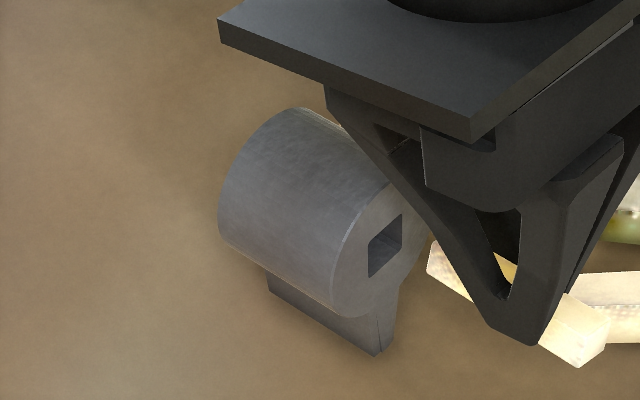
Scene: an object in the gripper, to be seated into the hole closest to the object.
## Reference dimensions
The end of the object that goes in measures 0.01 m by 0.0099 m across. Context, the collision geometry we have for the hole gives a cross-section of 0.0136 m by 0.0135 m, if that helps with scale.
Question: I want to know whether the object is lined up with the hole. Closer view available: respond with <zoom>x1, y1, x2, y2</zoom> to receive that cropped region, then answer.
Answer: <zoom>300, 140, 470, 310</zoom>
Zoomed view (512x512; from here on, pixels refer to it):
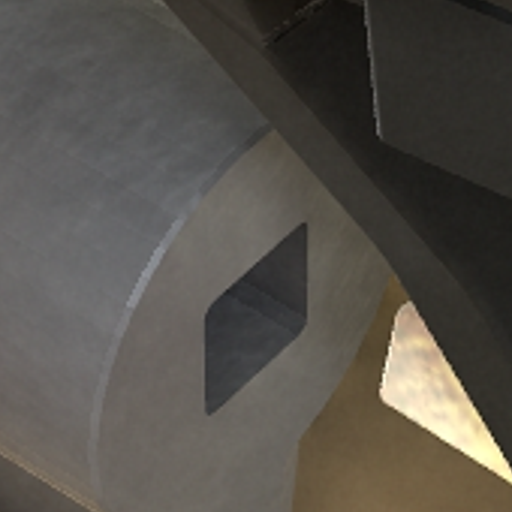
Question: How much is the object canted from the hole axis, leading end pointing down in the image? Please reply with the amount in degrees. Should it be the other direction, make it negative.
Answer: -1
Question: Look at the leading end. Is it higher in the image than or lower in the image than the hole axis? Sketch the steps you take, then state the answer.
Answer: Leading end at [415, 332], hole at [256, 319]
Gap along the axis ≈ 12.8 mm
Pushed straight in, it lands at [294, 262]
Its miss has a component of 68.3 px up in the image
Scale that way ≈ 12.03 px/mm
Offset = 68.3 / 12.03 = 5.7 mm
Answer: higher
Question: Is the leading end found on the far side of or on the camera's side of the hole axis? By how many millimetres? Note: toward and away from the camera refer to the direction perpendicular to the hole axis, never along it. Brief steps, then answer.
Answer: Leading end at [415, 332], hole at [256, 319]
Gap along the axis ≈ 12.8 mm
Pushed straight in, it lands at [294, 262]
Its miss has a component of 3.5 px away from the camera
Scale that way ≈ 5.32 px/mm
Offset = 3.5 / 5.32 = 0.7 mm
Answer: 0.7 mm to the far side
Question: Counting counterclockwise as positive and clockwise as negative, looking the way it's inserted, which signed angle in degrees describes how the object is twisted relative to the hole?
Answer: -13°
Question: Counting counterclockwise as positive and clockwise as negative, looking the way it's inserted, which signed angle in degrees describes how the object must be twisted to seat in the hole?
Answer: 13°
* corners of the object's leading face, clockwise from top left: [394, 304], [457, 264], [436, 359], [373, 400]
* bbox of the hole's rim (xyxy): [203, 217, 308, 420]
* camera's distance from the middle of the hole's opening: 41.6 cm
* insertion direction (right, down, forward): [-0.75, -0.44, 0.48]
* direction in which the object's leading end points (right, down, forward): [-0.75, -0.46, 0.47]
